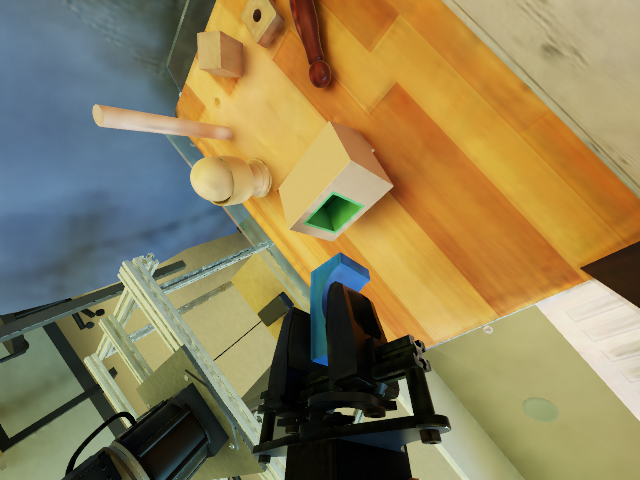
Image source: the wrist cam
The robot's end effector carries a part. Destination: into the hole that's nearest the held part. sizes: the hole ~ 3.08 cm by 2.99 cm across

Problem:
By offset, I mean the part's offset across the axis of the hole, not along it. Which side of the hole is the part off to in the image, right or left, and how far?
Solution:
Left, 10.5 mm
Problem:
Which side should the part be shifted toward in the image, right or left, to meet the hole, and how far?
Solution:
Right, 10.5 mm
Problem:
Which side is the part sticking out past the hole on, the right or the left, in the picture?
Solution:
left
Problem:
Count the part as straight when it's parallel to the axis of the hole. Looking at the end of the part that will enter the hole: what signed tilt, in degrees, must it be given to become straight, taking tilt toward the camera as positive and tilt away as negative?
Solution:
12°
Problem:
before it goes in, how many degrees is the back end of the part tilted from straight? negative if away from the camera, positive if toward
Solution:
+12°
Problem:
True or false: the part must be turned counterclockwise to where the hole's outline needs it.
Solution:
True
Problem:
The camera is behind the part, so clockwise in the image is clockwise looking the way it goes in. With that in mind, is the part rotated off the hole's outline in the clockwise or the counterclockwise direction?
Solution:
It's rotated off in the clockwise direction.
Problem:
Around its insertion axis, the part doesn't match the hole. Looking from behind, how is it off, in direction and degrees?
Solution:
Clockwise by 4°
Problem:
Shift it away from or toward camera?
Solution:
Toward
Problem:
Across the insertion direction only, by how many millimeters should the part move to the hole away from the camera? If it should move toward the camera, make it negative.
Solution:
-14.7 mm
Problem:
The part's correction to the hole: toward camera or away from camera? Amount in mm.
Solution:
Toward camera, 14.7 mm.
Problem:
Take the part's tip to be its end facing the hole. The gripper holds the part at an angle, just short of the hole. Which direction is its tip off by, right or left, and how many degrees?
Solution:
Right, 11 degrees
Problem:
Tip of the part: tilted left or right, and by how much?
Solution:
Right by 11°
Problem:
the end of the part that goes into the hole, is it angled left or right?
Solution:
right
